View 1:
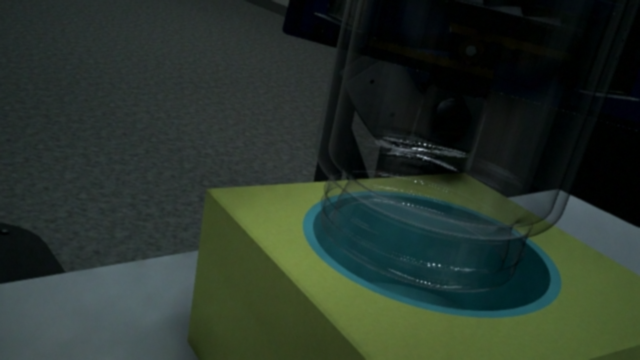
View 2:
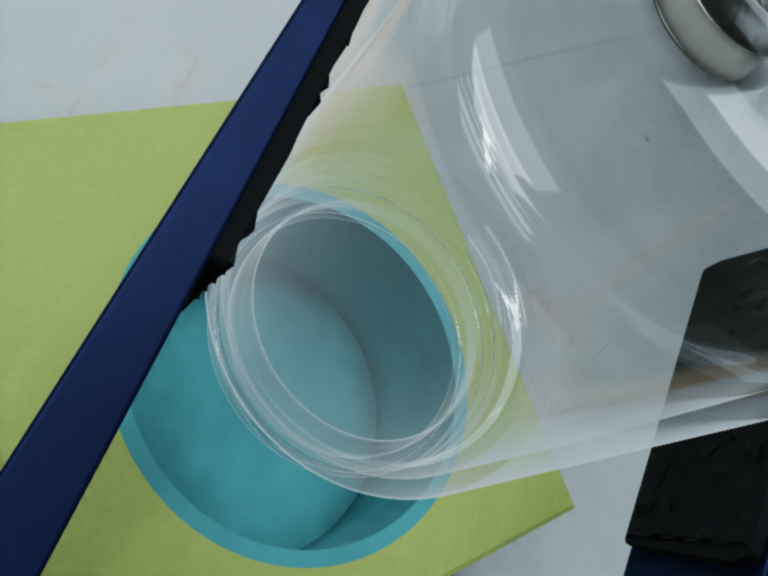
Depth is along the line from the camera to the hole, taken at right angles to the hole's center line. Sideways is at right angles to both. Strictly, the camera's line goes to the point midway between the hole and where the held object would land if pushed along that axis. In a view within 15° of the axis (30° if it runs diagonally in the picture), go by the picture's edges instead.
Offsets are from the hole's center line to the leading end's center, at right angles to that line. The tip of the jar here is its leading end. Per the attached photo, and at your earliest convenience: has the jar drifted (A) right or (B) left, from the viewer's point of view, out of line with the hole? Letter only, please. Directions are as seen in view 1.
B

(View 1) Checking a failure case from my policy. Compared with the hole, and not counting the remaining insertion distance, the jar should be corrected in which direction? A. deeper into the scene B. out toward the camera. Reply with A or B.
A

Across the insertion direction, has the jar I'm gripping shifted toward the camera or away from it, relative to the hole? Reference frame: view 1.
It has shifted toward the camera.

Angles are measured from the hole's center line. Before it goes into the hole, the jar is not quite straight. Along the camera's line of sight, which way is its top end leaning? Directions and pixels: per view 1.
Away from the camera

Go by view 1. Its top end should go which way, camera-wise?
Toward the camera.

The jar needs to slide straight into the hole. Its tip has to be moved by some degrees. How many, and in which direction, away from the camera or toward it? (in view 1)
2 degrees, away from the camera.

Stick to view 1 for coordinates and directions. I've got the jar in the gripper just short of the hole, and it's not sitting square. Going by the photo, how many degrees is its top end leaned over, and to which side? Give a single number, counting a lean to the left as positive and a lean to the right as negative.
-2°

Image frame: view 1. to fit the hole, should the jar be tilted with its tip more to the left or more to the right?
right

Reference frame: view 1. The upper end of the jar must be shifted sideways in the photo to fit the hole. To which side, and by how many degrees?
Left, 2°
